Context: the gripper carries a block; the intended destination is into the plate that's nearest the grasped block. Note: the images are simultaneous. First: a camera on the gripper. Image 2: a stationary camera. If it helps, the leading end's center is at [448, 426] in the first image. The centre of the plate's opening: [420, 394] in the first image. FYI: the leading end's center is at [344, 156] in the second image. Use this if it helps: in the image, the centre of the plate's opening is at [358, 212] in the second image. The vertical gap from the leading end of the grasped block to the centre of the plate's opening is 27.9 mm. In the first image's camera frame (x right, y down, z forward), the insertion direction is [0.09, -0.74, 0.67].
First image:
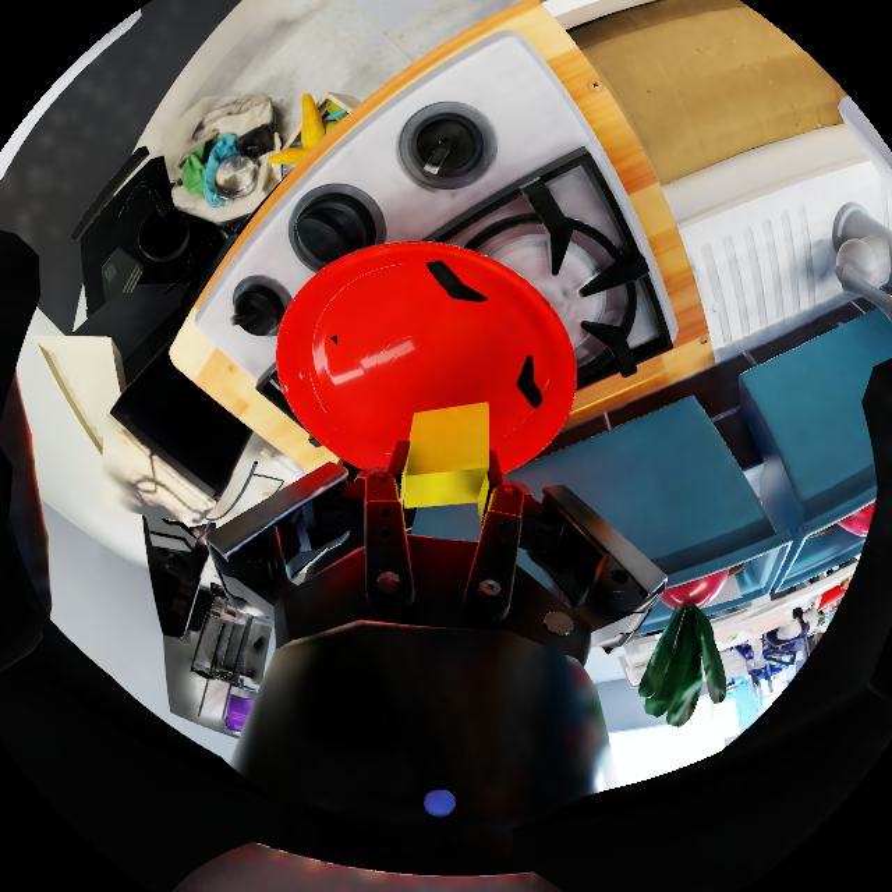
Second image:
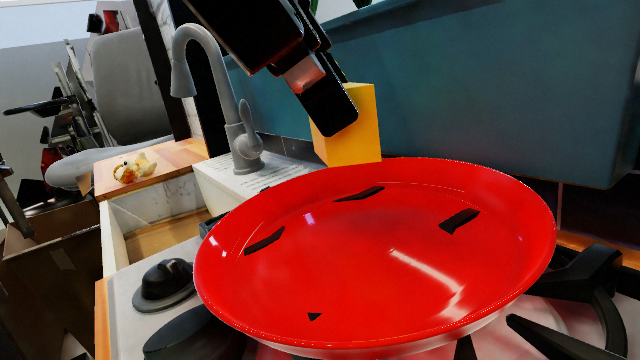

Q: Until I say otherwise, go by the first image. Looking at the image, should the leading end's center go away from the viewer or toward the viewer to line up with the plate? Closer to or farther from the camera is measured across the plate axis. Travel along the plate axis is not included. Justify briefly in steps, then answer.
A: The first image: leading end at [448, 426], plate at [420, 394]
The second image: leading end at [344, 156], plate at [358, 212]
Let g be the gap along the axis, d the offset away from the first image's camera, and s the offset to the right in the first image
s ≈ 18.6 mm
In the first image it looks 13.5 mm out along the axis: 0.65 g + 0.75 d - 0.05 s = 13.5
In the second image it looks 33.5 mm out along the axis: 0.89 g - 0.07 d + 0.44 s = 33.5
Solving: g = 28.0 mm, d = -5.1 mm
Final answer: away
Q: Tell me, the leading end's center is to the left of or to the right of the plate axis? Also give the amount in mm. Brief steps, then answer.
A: Leading end at [448, 426], plate at [420, 394]
Gap along the axis ≈ 27.9 mm
Pushed straight in, it lands at [452, 392]
Its miss has a component of 31.7 px to the right
Scale that way ≈ 1.7 px/mm
Offset = 31.7 / 1.7 = 18.6 mm
Final answer: 18.6 mm right
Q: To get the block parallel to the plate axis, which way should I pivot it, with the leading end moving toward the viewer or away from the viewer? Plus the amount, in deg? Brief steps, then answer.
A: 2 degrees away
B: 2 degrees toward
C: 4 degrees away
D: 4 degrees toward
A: If it were straight, the block would be seen about 45° from end-on
It's seen about 47° from end-on
Its rear end leans 47 - 45 = 2° away from the viewer, so its leading end points toward the viewer
Final answer: A
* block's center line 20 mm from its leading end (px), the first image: [445, 455]
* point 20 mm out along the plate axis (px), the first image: [415, 417]
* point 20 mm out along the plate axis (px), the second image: [352, 179]
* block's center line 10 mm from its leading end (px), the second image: [342, 140]
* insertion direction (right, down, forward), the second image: [0.19, 0.92, 0.34]
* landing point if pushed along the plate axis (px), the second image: [352, 199]
